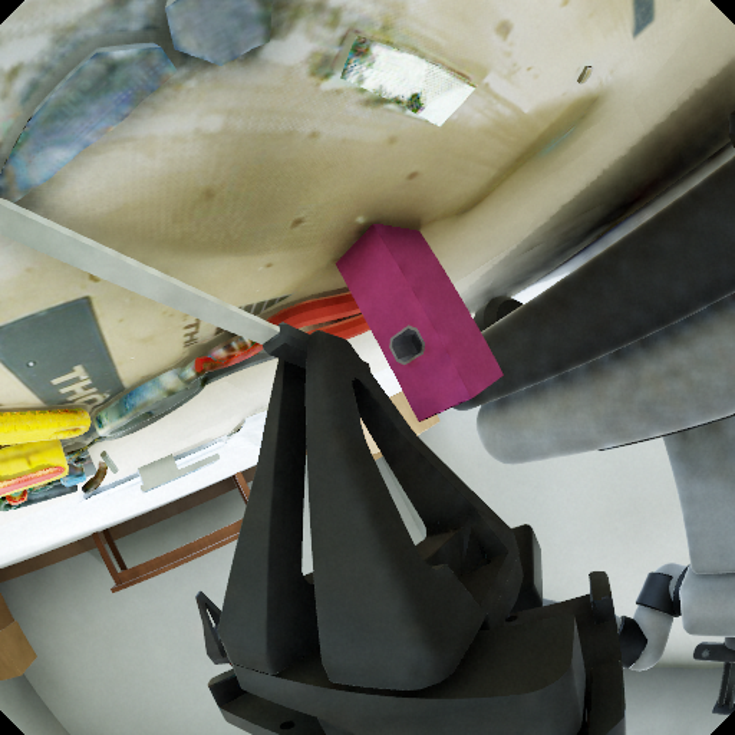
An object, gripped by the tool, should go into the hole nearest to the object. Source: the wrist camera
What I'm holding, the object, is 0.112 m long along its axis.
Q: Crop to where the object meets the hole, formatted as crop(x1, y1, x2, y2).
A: crop(290, 280, 440, 430)
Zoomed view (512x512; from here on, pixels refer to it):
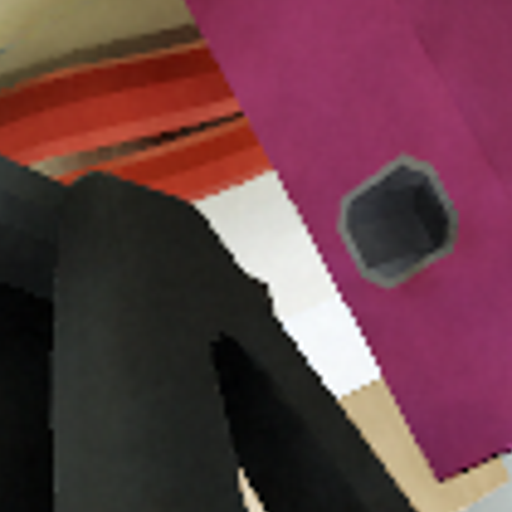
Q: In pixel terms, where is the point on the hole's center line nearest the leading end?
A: [258, 264]
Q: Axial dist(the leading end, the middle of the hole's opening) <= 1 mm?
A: no
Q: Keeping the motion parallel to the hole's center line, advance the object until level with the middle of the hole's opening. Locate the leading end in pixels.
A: [379, 274]
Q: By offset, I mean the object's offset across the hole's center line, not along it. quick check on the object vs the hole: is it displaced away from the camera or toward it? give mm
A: away from the camera, 4.3 mm
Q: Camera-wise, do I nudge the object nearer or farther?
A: nearer
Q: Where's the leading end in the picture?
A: [242, 323]
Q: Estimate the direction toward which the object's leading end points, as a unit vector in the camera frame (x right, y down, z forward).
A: [0.57, 0.26, 0.78]
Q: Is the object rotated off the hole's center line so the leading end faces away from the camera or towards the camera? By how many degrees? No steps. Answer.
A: 13.1 degrees away
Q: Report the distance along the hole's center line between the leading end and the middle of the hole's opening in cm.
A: 2.24 cm
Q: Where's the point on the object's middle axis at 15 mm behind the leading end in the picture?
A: [140, 279]
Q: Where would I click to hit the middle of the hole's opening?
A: [396, 223]
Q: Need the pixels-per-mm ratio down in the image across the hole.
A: 9.4
